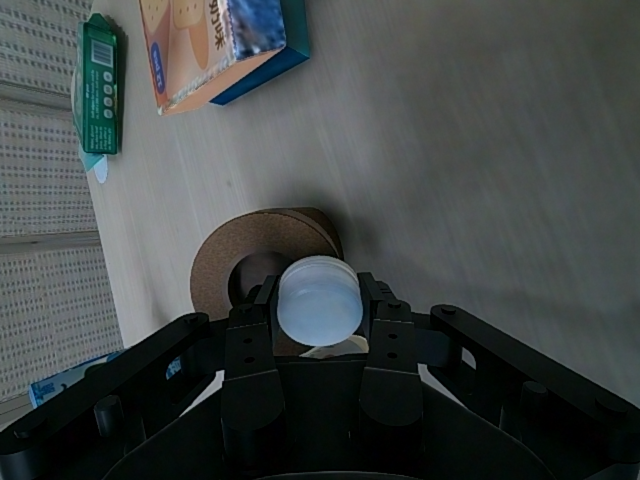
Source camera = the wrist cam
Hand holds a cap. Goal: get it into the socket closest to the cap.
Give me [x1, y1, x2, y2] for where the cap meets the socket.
[100, 150, 420, 470]
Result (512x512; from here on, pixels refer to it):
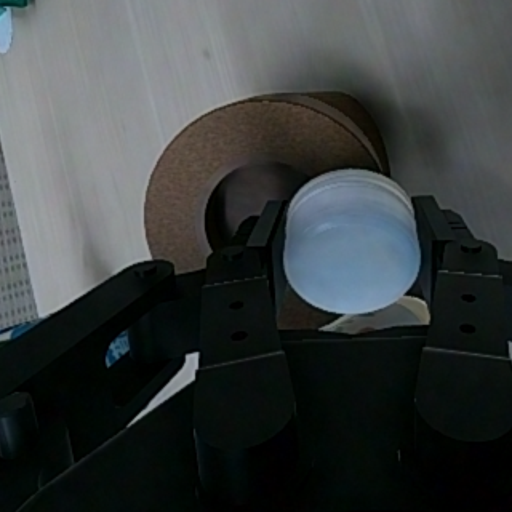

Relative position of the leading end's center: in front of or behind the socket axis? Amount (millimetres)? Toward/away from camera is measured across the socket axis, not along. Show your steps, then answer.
Leading end at [350, 222], socket at [268, 223]
Gap along the axis ≈ 8.4 mm
Pushed straight in, it lands at [350, 215]
Its miss has a component of 28.6 px toward the viewer
Scale that way ≈ 2.84 px/mm
Offset = 28.6 / 2.84 = 10.1 mm
=> In front, 10.1 mm

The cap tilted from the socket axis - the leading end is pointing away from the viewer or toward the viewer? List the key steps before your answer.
Leading end at [350, 222]
20 mm back along its center line: [352, 266]
If it were straight, that would be at [351, 245]
The difference has a component of 21.5 px away from the viewer
At about 3.38 px/mm, that's 21.5 / 3.38 = 6.4 mm
Its rear end leans asin(6.4 / 20) = 19° that way, so its leading end points toward the viewer
=> Toward

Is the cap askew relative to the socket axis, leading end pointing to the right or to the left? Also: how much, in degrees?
Left, 6°

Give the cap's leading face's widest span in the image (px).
128 px

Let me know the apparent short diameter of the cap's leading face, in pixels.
102 px

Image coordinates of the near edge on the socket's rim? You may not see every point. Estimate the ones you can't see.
[283, 163]

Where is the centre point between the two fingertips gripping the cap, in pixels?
[351, 232]

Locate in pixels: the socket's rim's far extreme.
[254, 282]

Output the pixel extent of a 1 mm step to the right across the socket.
3.0

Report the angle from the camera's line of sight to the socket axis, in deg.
21°

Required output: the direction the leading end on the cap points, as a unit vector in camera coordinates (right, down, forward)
[-0.03, -0.48, 0.88]

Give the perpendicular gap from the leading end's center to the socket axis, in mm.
28.1 mm
